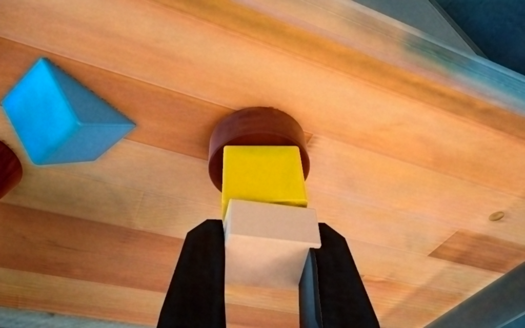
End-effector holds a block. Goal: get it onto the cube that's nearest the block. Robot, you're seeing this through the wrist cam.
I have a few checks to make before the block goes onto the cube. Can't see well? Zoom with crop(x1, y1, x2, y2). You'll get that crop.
crop(180, 120, 340, 280)
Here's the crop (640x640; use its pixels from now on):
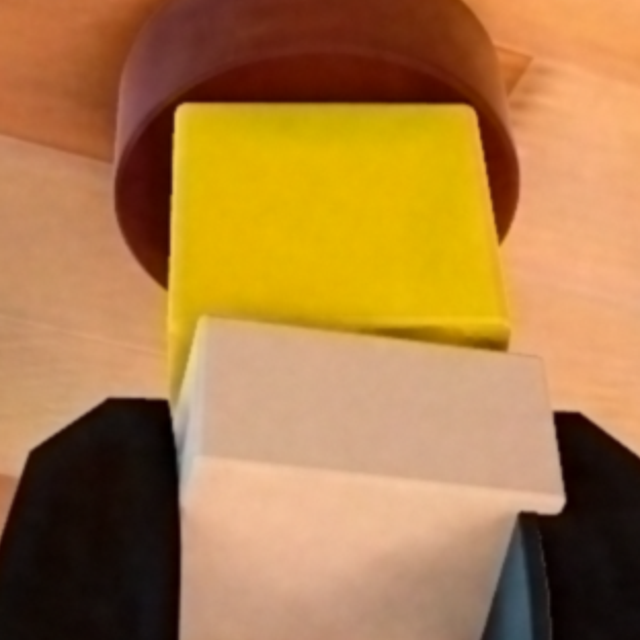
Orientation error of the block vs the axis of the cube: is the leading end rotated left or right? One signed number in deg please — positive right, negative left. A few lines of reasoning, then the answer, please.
Leading end at (337, 437)
10 mm back along its center line: (340, 538)
If it were straight, that would be at (343, 537)
The difference has a component of 3.3 px left
At about 12.37 px/mm, that's 3.3 / 12.37 = 0.3 mm
Its tail end leans asin(0.3 / 10) = 2° that way, so its leading end points right
Final answer: 2
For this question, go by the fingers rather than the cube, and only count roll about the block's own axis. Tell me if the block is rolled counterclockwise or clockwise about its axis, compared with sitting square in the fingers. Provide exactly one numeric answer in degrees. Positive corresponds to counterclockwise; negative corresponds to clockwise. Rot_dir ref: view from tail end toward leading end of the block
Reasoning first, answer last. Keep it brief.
Across its leading end, its midline runs from (172, 418) to (496, 455)
Square in the fingers, that would run from (170, 431) to (501, 442)
So it's rolled about 8° clockwise
Final answer: -8
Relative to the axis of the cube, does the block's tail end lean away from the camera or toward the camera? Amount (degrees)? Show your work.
Leading end at (337, 437)
10 mm back along its center line: (340, 538)
If it were straight, that would be at (343, 537)
The difference has a component of 0.9 px away from the camera
At about 7.02 px/mm, that's 0.9 / 7.02 = 0.1 mm
Its tail end leans asin(0.1 / 10) = 1° that way, so its leading end points toward the camera
Final answer: 1° away
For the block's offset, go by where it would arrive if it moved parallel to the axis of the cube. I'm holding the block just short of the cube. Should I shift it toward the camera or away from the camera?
I should shift it away from the camera.
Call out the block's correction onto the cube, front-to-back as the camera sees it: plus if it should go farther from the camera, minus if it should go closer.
+1.9 mm
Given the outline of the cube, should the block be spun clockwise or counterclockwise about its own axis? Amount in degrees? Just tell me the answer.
10° counterclockwise
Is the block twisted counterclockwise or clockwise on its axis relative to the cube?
Clockwise
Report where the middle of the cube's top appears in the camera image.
(333, 434)
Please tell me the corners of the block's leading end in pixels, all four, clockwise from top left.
(200, 309), (546, 353), (452, 544), (149, 512)
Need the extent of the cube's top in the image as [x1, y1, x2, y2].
[165, 325, 517, 530]
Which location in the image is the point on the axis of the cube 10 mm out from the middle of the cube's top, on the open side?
(339, 531)
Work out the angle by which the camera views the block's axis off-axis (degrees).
54
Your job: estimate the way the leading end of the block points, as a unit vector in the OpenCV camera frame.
[-0.02, -0.70, 0.71]
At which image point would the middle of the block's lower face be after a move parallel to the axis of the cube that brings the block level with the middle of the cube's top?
(336, 420)
